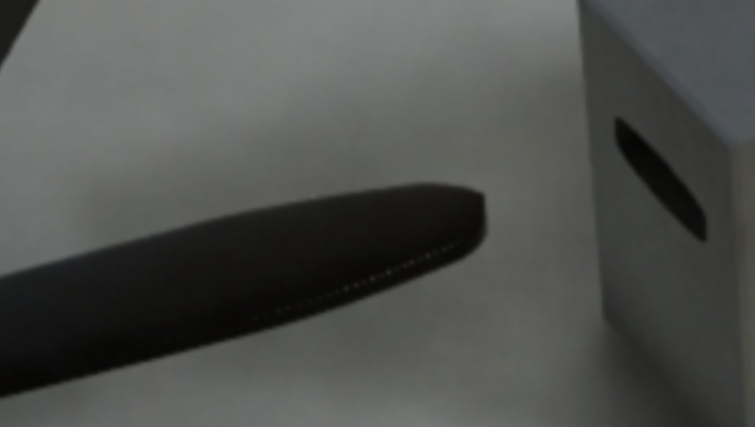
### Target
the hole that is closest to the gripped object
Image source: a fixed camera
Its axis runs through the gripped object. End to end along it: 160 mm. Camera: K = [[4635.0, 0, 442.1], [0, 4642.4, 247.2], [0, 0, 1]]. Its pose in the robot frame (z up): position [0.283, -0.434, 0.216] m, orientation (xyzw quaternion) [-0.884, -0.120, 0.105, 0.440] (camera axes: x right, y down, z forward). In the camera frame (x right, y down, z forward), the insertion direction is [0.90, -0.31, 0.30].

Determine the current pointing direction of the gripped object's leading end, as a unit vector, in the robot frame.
[0.75, 0.65, -0.05]
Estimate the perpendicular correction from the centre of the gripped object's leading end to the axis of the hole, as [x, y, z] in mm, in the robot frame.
[0.5, -0.5, -2.1]
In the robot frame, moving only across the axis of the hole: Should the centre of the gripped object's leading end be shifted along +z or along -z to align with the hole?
-z
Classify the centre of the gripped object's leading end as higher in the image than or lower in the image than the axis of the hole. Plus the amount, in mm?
Higher, 2 mm
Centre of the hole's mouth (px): [660, 179]
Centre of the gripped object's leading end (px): [484, 208]
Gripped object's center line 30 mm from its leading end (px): [87, 315]
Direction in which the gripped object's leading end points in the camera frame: [0.92, -0.25, 0.30]
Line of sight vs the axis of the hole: 69.7°
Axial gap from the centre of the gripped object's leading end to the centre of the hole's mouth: 14 mm
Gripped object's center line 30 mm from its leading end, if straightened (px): [95, 342]
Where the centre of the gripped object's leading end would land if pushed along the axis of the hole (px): [654, 150]
